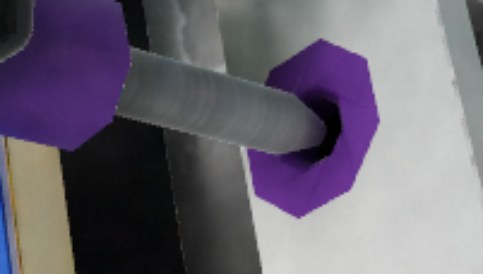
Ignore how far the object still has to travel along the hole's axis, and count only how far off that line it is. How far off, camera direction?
2.6 mm too close to the camera.
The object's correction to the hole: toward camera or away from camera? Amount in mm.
Away from camera, 2.6 mm.
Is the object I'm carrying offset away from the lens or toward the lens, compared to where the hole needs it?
It's offset toward the lens.
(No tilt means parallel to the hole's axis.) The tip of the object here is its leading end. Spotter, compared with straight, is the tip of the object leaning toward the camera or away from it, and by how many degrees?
Toward the camera, 2°
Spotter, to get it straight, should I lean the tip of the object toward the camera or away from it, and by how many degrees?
Away from the camera, 2°
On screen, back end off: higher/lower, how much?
Lower, 4°
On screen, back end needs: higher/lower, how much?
Higher, 4°
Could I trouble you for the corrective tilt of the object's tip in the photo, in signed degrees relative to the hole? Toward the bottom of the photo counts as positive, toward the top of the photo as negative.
+4°
